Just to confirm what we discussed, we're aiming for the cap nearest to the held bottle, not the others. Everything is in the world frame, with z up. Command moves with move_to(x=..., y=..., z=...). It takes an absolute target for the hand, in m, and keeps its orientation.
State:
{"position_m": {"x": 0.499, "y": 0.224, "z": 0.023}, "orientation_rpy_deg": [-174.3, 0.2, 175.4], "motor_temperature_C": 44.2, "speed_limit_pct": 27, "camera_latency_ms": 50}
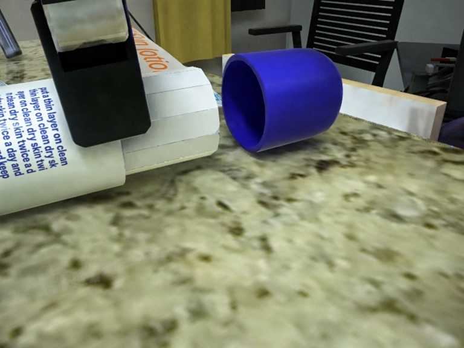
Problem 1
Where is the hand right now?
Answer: {"x": 0.499, "y": 0.224, "z": 0.023}

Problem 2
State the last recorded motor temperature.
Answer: 44.2 C
